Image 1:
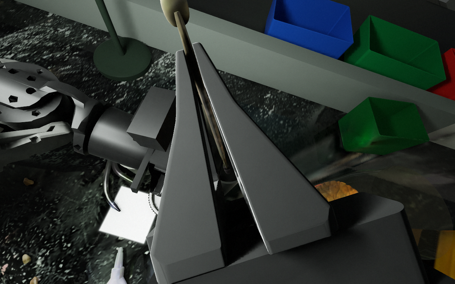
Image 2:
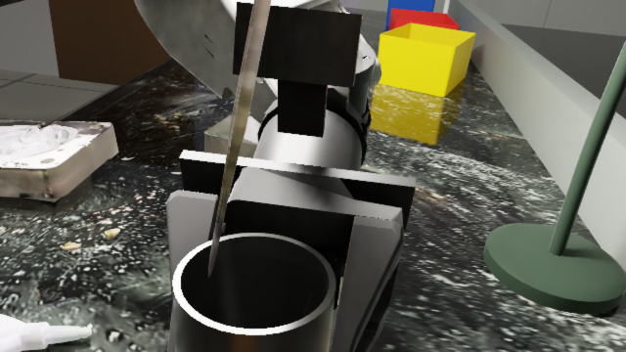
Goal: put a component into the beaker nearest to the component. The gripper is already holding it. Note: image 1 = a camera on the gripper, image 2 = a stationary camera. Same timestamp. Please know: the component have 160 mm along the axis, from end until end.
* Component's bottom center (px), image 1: (228, 174)
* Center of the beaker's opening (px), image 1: (227, 161)
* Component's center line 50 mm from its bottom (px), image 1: (221, 150)
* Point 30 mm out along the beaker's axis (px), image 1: (233, 152)
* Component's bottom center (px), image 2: (208, 277)
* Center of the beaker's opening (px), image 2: (256, 276)
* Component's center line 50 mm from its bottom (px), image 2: (241, 101)
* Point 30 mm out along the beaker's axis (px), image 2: (259, 183)
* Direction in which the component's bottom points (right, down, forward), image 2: [-0.20, 0.97, 0.13]
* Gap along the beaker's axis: 0 mm
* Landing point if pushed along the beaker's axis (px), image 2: (208, 279)
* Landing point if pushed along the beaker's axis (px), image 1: (228, 174)
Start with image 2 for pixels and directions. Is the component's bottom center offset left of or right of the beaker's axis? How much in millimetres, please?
Left, 13 mm
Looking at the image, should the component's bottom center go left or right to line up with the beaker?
Right
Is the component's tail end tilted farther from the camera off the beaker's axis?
Yes
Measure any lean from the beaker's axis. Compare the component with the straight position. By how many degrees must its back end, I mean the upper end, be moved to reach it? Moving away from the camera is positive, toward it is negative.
-17°
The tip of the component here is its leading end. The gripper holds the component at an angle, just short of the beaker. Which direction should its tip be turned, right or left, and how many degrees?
Right, 10 degrees
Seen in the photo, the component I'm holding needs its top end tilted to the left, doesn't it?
Yes
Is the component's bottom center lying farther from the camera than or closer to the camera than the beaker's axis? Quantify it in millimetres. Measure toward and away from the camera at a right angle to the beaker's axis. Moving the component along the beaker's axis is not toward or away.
Closer, 1 mm
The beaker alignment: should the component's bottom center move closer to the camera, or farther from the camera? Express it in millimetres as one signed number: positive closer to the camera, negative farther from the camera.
-1
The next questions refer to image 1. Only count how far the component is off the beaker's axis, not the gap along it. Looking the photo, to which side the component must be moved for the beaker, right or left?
Left
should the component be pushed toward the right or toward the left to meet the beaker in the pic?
toward the left
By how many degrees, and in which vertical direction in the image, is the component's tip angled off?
10° down
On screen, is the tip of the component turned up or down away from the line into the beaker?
down
